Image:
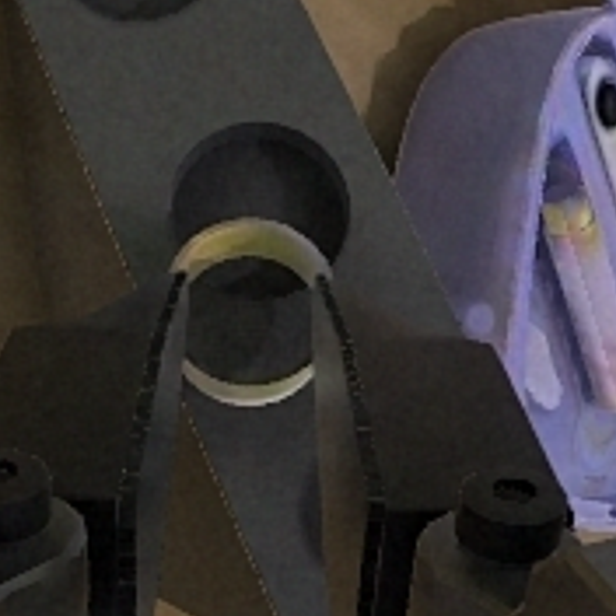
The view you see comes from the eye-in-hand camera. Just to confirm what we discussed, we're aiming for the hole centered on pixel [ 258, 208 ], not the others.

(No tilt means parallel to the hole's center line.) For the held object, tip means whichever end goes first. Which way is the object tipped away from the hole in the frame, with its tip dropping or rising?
dropping

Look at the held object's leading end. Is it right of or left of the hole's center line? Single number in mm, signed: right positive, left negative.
-1.6

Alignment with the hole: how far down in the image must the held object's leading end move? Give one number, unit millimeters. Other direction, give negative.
-16.1
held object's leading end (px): (248, 325)
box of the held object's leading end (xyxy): [167, 249, 329, 405]
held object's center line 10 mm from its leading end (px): (250, 302)
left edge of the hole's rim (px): (166, 208)
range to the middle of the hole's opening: 14.1 cm
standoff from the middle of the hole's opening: 5.0 mm
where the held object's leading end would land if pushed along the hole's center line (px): (247, 332)
